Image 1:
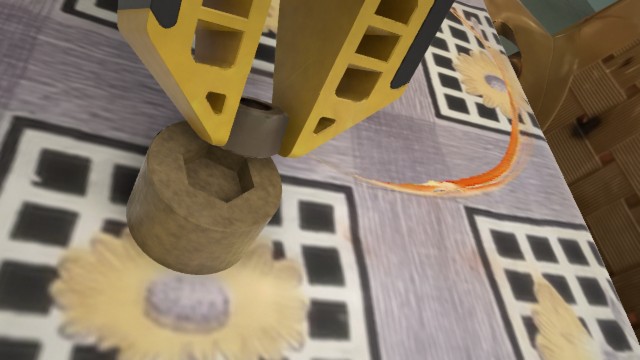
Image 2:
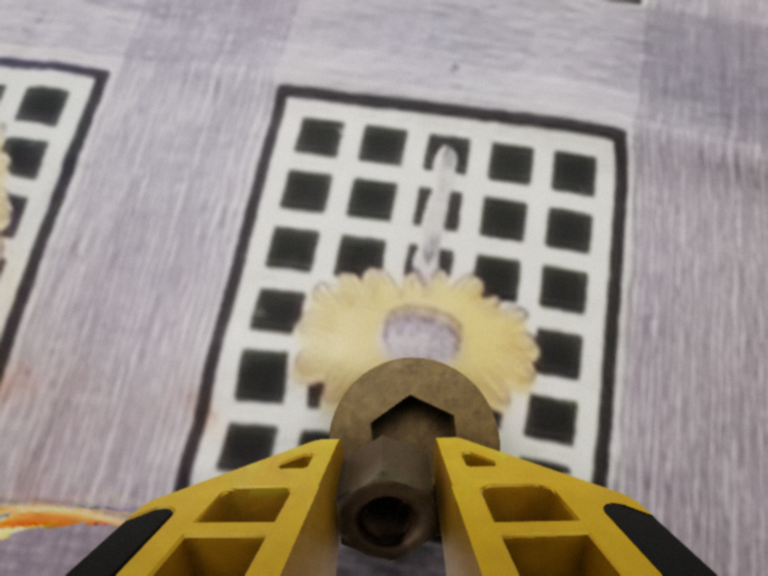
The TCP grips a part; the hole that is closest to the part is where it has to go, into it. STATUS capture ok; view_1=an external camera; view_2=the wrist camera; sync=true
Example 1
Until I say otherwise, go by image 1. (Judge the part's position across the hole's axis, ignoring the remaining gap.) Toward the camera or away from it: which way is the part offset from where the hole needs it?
Away
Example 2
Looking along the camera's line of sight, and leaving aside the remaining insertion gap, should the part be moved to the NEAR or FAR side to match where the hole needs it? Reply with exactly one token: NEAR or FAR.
NEAR
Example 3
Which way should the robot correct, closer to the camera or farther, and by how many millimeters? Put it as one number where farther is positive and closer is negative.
-8 mm
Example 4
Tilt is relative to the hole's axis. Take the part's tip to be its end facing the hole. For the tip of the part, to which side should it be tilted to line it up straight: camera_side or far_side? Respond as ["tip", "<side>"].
["tip", "far_side"]
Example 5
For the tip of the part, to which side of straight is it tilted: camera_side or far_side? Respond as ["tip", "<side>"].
["tip", "camera_side"]
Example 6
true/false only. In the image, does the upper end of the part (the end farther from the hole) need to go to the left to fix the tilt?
false
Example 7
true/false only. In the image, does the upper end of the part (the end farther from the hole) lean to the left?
true
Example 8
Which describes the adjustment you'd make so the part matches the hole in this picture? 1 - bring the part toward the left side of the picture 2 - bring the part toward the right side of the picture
1
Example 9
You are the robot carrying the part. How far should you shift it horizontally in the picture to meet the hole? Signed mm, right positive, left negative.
-3 mm
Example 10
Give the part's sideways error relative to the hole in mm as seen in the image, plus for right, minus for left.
+3 mm
